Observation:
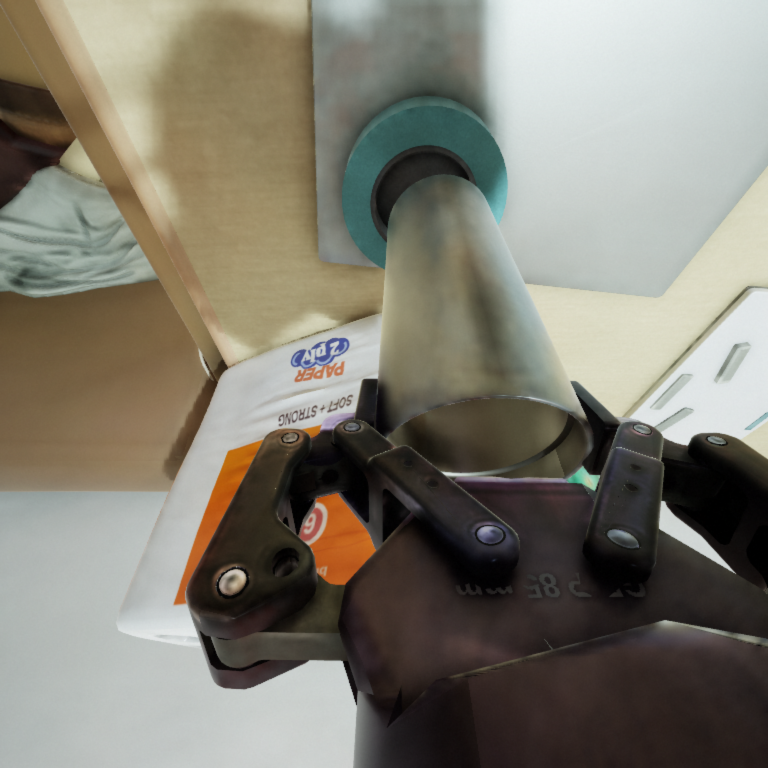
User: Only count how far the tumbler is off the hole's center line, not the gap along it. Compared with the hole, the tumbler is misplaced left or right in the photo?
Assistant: Right
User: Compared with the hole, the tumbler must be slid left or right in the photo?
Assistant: Left
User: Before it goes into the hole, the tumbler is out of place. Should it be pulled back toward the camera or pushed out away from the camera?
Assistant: Pulled back
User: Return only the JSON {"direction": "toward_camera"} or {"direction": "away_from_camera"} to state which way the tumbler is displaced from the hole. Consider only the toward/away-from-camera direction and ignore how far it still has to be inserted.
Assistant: {"direction": "away_from_camera"}
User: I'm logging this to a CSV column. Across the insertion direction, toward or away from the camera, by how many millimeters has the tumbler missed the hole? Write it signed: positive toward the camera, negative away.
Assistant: -5
